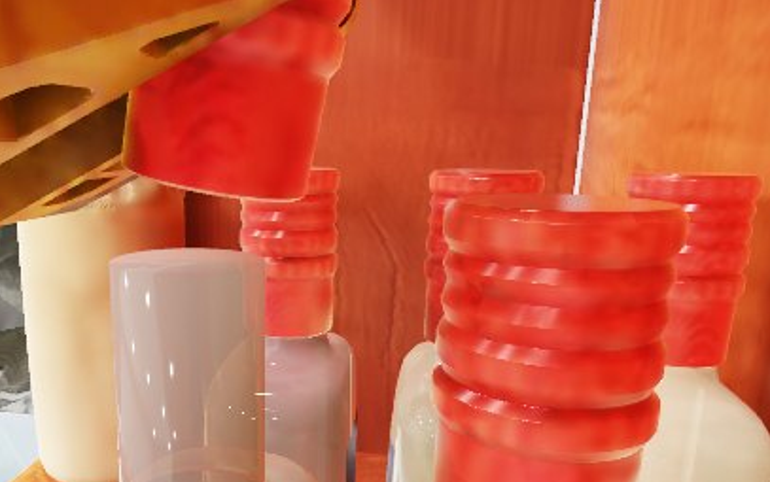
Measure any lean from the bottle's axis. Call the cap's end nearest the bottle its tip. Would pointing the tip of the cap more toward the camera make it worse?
No

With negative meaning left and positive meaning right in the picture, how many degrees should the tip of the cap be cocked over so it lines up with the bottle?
10°

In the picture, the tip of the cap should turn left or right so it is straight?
right

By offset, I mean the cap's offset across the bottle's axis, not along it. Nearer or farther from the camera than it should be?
nearer

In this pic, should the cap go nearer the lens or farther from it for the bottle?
Farther

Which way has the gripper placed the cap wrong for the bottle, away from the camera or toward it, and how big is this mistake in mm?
Toward the camera, 2.1 mm.

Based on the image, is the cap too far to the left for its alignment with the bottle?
No

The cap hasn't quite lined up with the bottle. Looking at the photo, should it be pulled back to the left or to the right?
It should be pulled back to the left.
